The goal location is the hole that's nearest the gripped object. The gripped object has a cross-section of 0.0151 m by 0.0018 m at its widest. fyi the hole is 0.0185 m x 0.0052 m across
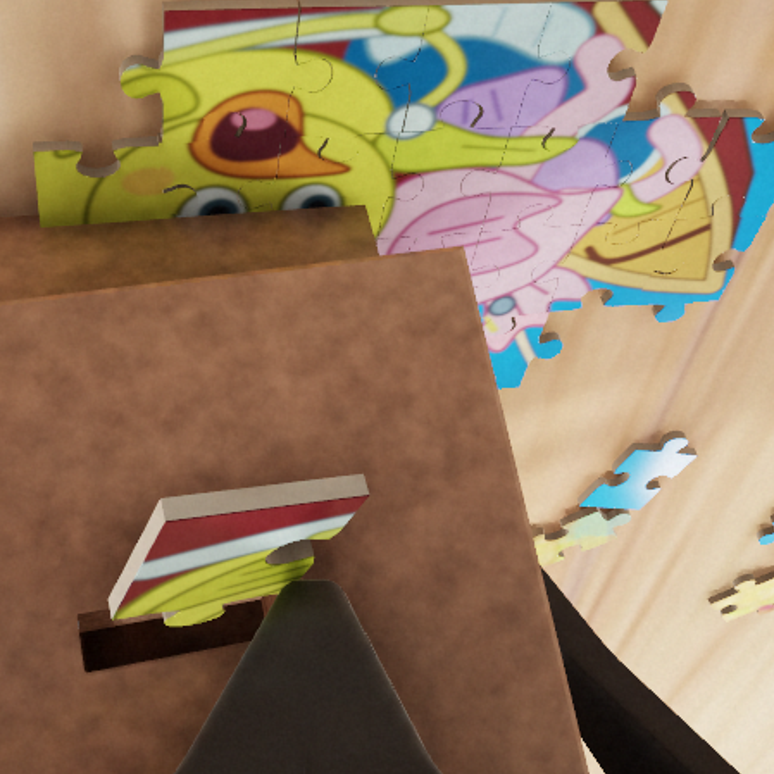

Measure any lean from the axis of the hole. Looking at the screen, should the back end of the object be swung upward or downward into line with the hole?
downward
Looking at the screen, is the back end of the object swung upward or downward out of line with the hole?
upward
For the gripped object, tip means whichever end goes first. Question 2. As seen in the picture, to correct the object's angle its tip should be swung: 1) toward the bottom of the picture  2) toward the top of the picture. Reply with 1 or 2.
2
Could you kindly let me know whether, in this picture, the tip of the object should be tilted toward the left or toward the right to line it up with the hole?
The tip should be tilted toward the right.
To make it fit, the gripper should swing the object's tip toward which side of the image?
Right
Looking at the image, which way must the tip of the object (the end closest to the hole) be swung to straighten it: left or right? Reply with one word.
right
